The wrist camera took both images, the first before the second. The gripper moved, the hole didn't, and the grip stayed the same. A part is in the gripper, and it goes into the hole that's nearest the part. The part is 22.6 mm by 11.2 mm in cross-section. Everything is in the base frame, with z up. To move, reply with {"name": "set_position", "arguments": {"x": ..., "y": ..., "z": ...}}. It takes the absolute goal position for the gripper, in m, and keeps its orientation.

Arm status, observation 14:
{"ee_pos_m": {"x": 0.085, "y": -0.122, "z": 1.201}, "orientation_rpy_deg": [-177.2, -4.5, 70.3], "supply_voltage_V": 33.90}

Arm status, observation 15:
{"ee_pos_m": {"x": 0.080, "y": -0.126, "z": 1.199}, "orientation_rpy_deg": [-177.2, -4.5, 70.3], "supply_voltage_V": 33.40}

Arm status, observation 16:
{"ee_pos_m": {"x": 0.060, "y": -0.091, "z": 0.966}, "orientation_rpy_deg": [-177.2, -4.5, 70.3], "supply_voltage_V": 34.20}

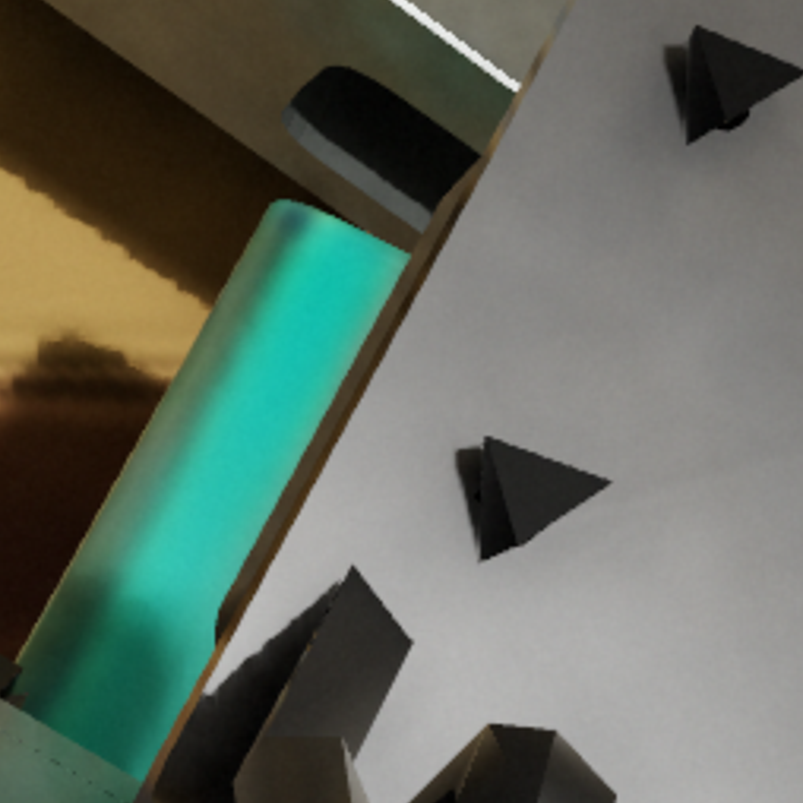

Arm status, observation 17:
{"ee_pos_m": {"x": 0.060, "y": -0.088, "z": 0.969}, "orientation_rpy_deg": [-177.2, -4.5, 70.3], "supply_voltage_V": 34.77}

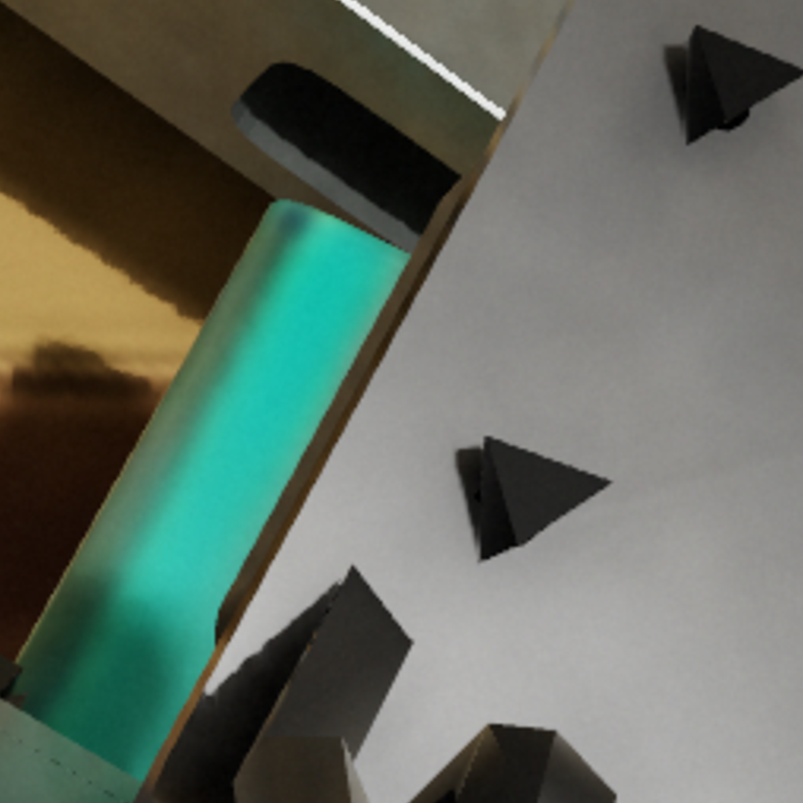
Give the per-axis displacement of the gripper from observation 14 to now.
{"x": -0.025, "y": 0.034, "z": -0.232}

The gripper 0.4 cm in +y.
{"name": "set_position", "arguments": {"x": 0.060, "y": -0.084, "z": 0.969}}

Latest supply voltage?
34.77 V
